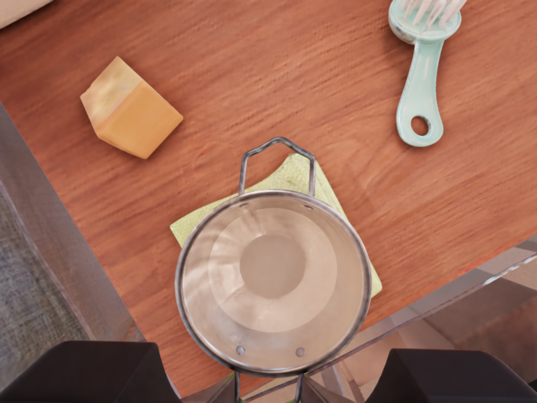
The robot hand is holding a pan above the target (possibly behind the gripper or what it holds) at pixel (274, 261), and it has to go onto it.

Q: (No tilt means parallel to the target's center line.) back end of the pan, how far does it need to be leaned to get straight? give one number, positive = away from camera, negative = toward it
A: -3°
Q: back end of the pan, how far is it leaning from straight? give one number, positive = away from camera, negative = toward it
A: +3°
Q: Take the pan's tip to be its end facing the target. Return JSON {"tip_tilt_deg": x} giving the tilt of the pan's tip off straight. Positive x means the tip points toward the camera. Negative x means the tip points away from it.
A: {"tip_tilt_deg": 3}
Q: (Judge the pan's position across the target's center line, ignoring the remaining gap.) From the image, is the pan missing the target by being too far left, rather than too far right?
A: Yes
